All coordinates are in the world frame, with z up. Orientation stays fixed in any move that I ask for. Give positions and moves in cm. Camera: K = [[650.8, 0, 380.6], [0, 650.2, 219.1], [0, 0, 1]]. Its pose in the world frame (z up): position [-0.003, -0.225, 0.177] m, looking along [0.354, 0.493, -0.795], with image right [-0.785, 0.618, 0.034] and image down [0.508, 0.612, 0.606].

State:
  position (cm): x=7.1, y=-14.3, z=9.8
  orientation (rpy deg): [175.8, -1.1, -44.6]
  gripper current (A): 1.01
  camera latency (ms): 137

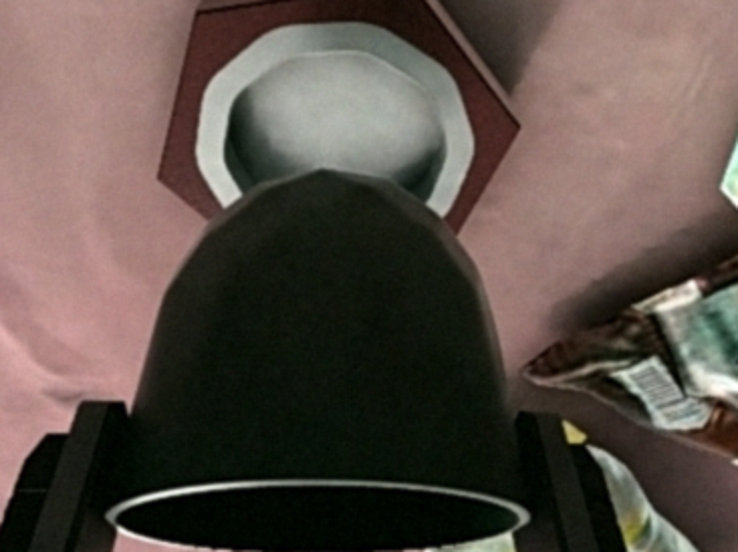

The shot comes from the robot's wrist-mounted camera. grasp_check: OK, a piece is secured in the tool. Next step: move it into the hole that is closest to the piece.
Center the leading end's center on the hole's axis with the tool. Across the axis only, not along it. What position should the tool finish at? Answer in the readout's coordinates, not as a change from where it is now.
x=7.0, y=-14.4, z=9.8
